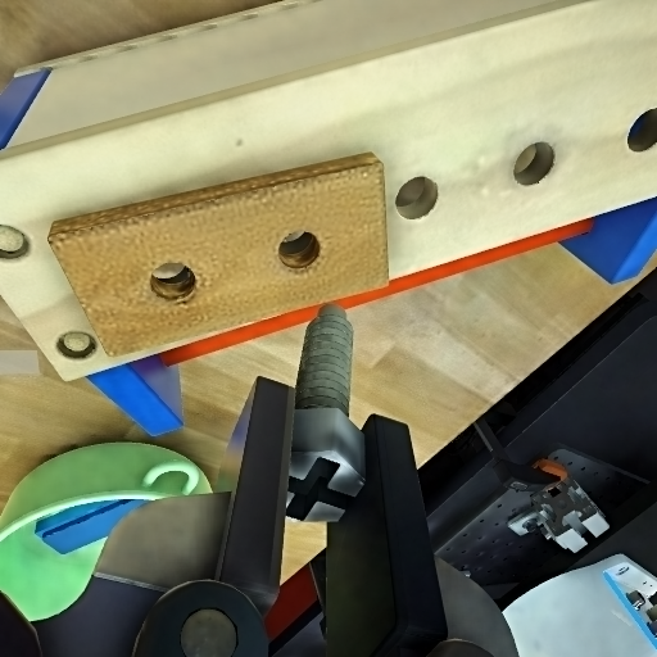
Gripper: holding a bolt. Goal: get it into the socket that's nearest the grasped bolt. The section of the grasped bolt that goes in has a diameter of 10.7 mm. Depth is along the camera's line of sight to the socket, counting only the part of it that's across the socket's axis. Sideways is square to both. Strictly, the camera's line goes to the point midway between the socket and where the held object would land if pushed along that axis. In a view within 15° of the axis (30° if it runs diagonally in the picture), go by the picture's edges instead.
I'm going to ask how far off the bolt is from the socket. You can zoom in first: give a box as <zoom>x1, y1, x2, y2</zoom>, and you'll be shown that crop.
<zoom>180, 150, 450, 420</zoom>
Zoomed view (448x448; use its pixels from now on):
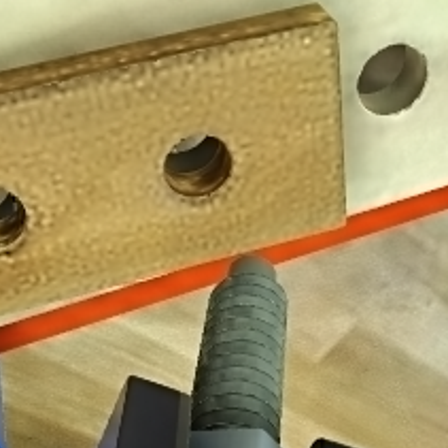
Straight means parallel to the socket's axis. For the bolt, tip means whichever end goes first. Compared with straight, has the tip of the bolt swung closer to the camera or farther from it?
farther
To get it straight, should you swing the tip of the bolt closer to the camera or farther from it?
closer
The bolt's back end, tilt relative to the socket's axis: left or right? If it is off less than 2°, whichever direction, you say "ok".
Left
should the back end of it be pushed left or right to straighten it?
right
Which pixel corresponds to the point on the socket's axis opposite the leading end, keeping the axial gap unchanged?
(249, 277)
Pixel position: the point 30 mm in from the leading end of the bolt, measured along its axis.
(234, 416)
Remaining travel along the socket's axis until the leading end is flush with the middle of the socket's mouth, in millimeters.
33.0 mm
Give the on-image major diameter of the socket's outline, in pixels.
69 px
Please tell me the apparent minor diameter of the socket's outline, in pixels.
60 px
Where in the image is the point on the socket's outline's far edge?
(211, 194)
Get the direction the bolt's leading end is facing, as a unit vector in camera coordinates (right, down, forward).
[0.07, -0.57, 0.82]
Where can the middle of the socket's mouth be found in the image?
(198, 167)
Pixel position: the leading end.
(252, 274)
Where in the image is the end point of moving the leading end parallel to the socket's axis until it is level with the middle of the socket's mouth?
(200, 165)
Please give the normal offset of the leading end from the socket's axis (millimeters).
0.5 mm
